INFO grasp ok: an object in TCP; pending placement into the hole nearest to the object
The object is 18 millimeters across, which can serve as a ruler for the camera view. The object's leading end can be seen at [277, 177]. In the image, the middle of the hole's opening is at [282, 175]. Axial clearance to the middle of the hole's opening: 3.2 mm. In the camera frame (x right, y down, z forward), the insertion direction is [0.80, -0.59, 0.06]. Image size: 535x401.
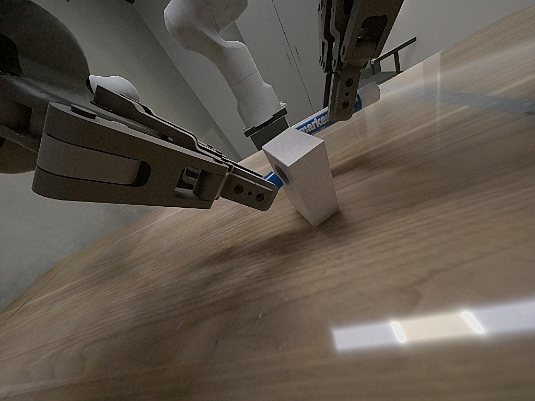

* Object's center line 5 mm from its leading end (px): [272, 181]
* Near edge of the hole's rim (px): [284, 173]
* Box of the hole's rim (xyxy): [274, 164, 290, 185]
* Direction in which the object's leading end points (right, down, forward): [0.73, -0.68, -0.01]
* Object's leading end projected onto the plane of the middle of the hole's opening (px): [280, 175]
